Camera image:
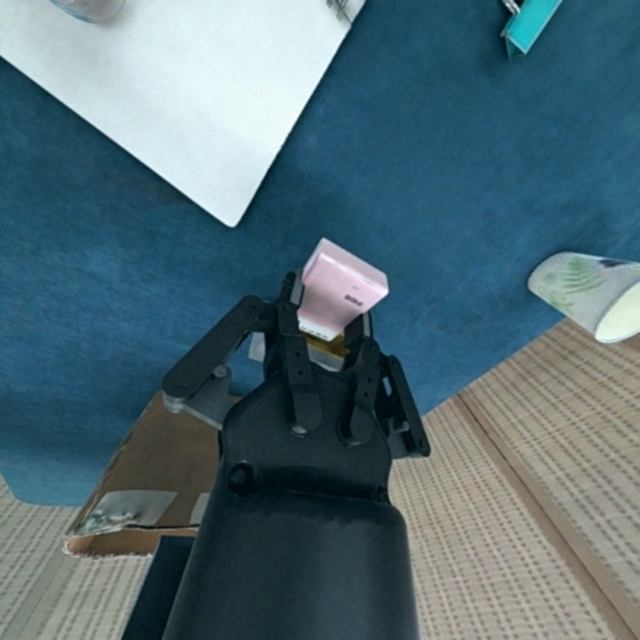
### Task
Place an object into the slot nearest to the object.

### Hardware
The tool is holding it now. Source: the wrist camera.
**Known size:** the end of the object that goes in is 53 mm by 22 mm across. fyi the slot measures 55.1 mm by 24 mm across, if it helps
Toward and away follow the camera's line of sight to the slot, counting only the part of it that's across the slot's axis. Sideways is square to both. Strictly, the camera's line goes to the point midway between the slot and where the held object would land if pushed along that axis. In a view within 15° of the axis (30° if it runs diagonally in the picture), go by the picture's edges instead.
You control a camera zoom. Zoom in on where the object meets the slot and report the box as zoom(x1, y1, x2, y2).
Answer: zoom(170, 240, 400, 470)
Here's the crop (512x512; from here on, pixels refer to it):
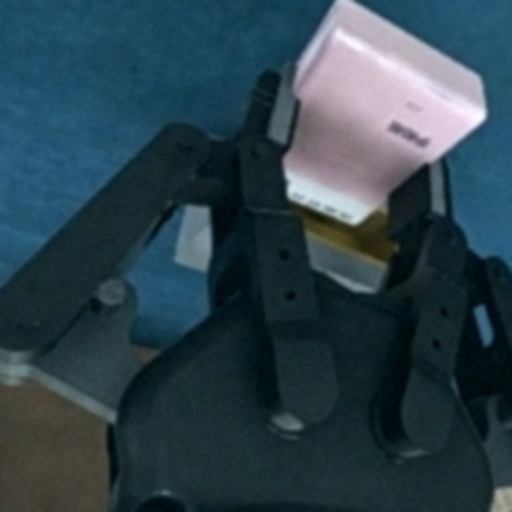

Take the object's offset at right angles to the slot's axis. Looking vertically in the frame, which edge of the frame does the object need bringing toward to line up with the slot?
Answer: The bottom edge

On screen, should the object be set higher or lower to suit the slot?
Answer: lower

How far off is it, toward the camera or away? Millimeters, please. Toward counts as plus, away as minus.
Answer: +11 mm

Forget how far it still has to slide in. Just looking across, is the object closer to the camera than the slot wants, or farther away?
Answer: closer

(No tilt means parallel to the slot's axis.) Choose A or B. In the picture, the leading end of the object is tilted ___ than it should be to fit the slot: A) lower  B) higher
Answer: A

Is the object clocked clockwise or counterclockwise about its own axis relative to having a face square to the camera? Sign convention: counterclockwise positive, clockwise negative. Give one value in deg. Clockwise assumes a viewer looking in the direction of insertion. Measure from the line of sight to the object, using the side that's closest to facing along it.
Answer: 23

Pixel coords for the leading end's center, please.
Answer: x=302, y=185

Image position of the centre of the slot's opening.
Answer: x=346, y=220

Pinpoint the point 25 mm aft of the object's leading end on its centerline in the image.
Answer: x=333, y=149

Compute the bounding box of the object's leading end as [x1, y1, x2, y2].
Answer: [238, 141, 358, 228]

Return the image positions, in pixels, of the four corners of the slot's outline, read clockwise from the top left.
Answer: x=294, y=170, x=397, y=219, x=396, y=267, x=284, y=220

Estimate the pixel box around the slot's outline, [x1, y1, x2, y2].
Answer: [284, 170, 397, 267]

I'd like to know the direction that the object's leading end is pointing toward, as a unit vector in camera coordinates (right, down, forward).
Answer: [-0.49, 0.52, 0.70]

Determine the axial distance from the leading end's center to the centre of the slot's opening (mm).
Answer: 4

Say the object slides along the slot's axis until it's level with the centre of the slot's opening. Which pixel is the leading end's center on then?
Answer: x=298, y=188

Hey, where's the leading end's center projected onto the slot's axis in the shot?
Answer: x=351, y=216

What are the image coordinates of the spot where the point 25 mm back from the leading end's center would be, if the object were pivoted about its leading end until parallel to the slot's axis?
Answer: x=337, y=155
